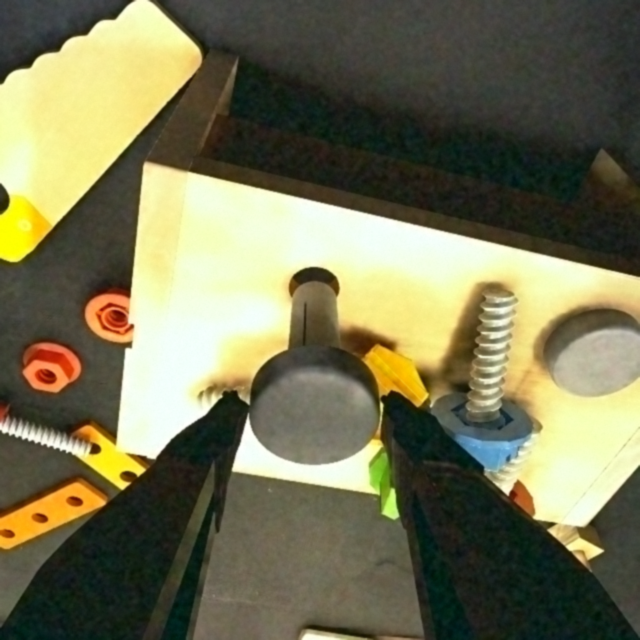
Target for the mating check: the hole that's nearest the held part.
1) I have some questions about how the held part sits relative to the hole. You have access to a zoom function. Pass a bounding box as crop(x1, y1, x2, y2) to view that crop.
crop(210, 250, 390, 430)
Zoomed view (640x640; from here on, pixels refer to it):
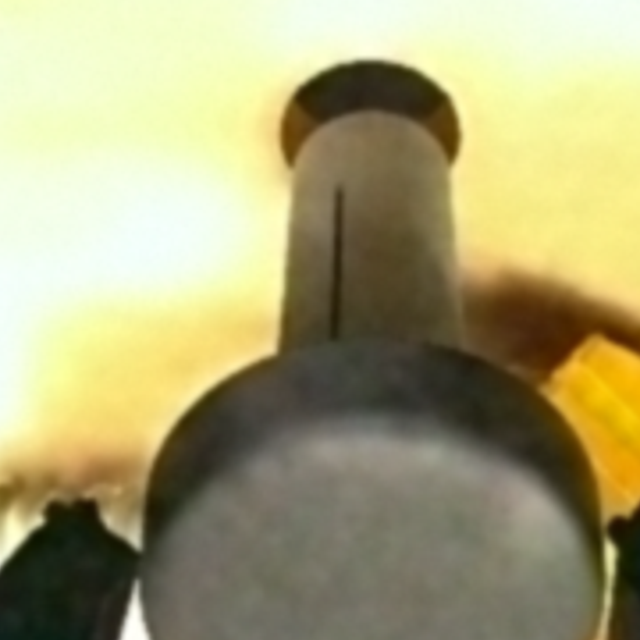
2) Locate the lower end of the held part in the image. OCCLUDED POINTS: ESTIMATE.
[371, 176]
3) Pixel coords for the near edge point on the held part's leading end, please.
[371, 108]
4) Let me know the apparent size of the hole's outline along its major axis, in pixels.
181 px
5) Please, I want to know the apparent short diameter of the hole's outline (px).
148 px
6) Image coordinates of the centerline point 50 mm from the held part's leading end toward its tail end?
[372, 562]
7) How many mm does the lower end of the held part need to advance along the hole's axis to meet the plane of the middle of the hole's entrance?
3.4 mm
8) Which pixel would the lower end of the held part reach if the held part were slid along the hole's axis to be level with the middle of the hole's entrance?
[371, 154]
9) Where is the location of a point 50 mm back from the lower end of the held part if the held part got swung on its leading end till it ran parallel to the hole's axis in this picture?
[373, 588]
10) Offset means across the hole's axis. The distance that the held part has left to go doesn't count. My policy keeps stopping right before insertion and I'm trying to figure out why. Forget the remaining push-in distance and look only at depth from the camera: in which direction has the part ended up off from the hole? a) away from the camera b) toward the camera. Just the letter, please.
a
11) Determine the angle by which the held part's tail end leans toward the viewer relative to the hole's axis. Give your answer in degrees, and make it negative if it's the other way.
2.9
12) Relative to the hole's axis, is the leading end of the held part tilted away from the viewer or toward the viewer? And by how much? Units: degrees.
away, 2.9 degrees
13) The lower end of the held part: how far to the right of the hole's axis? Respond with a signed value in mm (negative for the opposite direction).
0.1
